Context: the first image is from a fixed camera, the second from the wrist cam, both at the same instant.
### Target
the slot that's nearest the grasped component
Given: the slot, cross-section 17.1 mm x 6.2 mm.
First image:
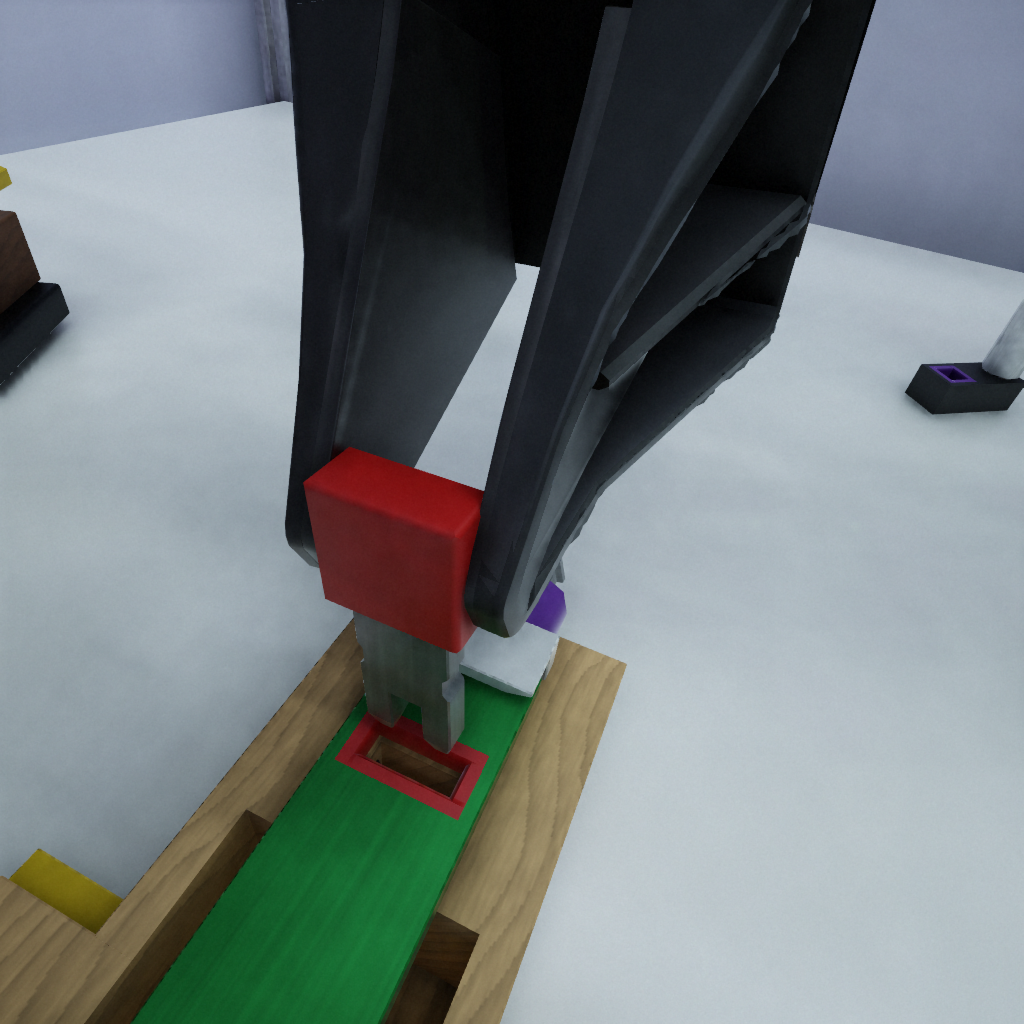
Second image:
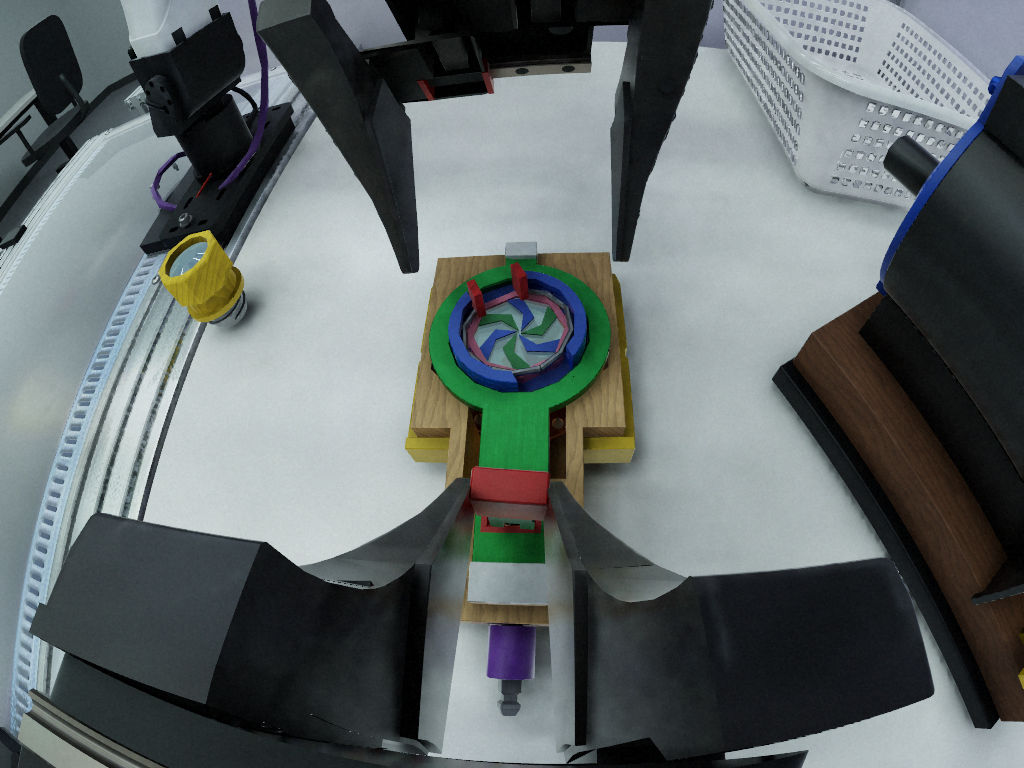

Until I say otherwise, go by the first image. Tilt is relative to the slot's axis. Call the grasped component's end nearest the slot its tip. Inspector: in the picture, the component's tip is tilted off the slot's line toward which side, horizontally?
Right

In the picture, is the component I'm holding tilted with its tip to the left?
No

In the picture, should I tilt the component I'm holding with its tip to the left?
Yes

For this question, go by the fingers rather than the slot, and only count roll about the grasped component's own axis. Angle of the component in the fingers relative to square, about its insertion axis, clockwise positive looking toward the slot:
+2°

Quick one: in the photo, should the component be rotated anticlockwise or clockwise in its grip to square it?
It should be rotated anticlockwise in its grip.

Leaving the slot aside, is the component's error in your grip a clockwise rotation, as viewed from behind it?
Yes

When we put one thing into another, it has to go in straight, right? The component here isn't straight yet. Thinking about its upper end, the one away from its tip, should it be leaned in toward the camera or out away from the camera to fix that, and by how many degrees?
In toward the camera, 3 degrees.

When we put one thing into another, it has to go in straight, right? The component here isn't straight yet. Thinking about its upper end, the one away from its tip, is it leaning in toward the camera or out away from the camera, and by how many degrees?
Out away from the camera, 3 degrees.

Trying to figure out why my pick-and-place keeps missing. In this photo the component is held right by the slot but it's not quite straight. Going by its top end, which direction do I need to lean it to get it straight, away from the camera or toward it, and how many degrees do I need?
Toward the camera, 3°

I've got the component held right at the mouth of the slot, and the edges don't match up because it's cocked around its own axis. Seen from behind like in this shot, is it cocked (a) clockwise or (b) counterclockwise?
a

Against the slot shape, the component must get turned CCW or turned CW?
CCW

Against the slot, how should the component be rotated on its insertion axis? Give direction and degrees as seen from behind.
Anticlockwise 3°

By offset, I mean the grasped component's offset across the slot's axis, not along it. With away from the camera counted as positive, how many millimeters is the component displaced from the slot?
3.1 mm
